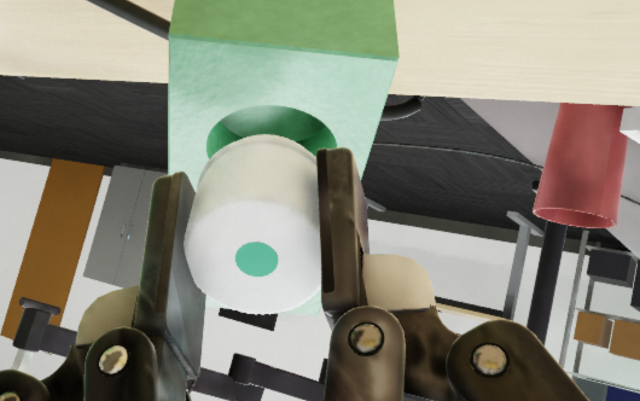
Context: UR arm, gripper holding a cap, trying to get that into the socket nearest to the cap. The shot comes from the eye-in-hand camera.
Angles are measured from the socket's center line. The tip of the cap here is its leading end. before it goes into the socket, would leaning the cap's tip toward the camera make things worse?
no
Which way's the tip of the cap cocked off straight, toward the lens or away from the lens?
Away
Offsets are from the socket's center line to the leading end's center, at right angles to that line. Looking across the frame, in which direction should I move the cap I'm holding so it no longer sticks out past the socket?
To the right.
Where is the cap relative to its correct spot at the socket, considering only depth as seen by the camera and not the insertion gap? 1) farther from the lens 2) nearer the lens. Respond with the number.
2
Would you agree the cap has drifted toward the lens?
Yes
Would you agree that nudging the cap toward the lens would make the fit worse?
Yes
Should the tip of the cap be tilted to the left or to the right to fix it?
The tip should be tilted to the left.
